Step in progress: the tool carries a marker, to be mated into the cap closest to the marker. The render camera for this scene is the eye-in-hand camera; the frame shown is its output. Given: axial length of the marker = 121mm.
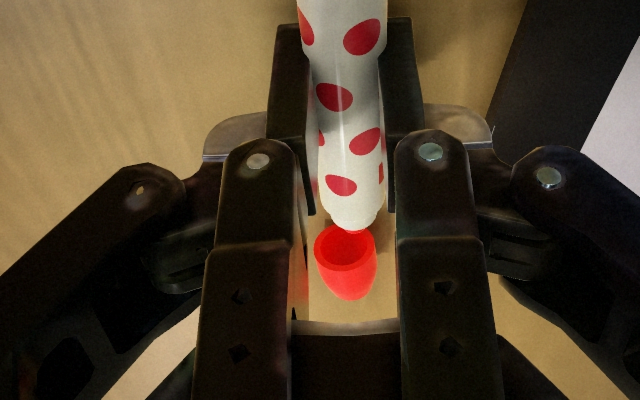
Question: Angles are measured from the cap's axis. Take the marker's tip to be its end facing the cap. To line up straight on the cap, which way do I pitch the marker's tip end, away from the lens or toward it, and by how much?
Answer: Toward the lens, 7°

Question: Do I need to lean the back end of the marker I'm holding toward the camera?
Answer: No.

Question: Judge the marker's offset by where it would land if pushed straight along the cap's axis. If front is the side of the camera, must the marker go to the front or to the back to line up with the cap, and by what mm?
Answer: To the front, 1 mm.

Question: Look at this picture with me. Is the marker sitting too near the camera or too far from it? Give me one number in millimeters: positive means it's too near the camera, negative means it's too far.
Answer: -1 mm

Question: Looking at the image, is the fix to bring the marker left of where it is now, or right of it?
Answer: The fix is to bring it left.

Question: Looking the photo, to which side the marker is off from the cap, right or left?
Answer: Right

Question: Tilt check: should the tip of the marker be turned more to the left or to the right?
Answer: right
